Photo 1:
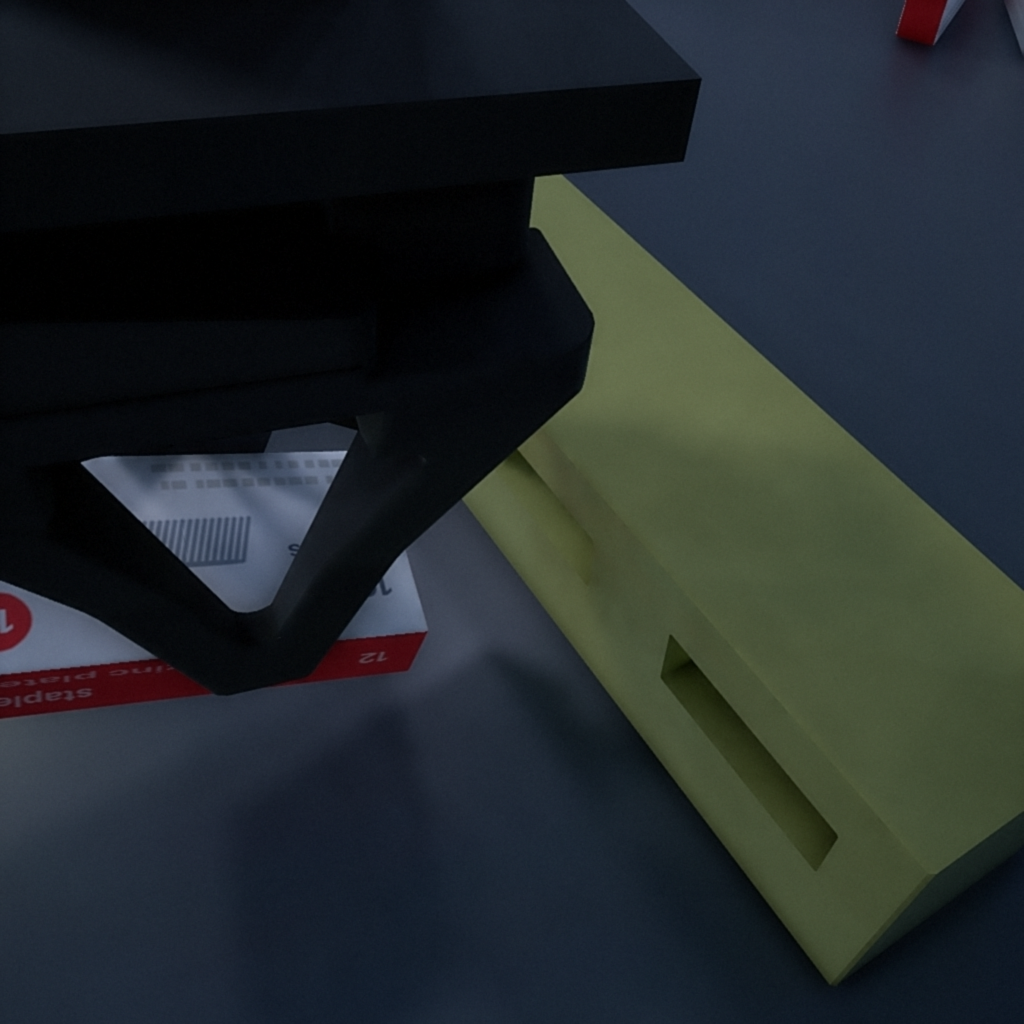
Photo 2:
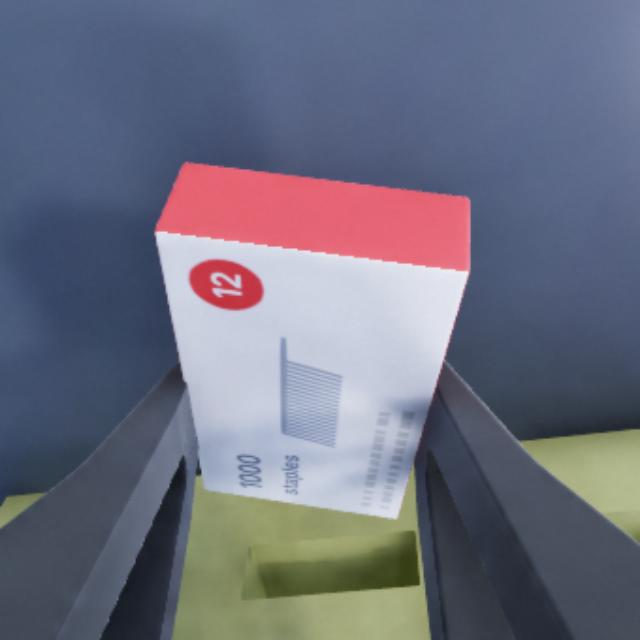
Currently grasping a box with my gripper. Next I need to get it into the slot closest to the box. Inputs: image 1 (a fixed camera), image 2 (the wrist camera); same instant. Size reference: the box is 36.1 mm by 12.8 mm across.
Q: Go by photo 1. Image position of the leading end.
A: (393,557)

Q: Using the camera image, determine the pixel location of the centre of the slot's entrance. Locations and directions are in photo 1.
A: (531,492)

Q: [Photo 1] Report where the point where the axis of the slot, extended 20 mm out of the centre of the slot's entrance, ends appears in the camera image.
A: (431,540)

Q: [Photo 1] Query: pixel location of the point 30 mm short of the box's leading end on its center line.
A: (207,570)

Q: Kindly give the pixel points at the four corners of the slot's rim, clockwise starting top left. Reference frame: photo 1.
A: (477,400), (593,540), (588,588), (479,451)

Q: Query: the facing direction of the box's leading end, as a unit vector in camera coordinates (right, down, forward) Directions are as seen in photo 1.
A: [0.91, -0.05, 0.42]

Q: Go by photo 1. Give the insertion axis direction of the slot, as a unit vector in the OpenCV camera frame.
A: [0.85, -0.41, 0.33]

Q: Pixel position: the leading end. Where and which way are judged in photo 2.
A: (305,473)

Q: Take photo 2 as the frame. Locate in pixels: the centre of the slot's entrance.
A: (330,564)

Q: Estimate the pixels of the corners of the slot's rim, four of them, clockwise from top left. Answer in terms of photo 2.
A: (248,545), (415,530), (420,585), (240,600)

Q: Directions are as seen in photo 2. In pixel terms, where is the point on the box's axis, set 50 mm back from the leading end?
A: (313,306)

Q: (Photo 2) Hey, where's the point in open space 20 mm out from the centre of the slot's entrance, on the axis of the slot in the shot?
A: (312,498)

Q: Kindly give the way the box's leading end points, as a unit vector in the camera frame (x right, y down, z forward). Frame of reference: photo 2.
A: [-0.04, 0.66, 0.75]

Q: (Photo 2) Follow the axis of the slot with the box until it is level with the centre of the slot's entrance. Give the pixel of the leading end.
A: (329,565)

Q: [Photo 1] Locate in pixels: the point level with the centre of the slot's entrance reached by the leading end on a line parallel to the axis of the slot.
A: (531,491)

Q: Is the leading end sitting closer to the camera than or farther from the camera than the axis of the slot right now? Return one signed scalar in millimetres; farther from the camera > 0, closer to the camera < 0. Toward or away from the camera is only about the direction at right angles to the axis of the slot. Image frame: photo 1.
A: -0.2

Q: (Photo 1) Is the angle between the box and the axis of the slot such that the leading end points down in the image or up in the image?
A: down

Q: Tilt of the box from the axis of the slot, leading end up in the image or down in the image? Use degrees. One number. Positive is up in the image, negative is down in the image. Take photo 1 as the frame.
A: -21

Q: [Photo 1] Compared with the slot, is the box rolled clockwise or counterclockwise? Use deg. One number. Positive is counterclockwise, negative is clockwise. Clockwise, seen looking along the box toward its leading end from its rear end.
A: -7

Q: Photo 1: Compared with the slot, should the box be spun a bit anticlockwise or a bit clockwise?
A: anticlockwise

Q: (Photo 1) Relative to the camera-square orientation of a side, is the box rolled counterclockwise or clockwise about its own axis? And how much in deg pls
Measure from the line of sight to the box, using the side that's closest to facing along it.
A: counterclockwise, 33°

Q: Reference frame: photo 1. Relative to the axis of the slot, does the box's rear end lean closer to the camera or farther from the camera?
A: closer

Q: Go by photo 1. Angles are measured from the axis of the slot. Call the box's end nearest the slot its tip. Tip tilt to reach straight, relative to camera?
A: 8° toward the camera.

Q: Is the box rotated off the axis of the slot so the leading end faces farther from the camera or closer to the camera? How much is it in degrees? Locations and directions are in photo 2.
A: farther, 20°

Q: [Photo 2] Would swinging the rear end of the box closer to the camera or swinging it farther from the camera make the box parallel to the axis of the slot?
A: farther
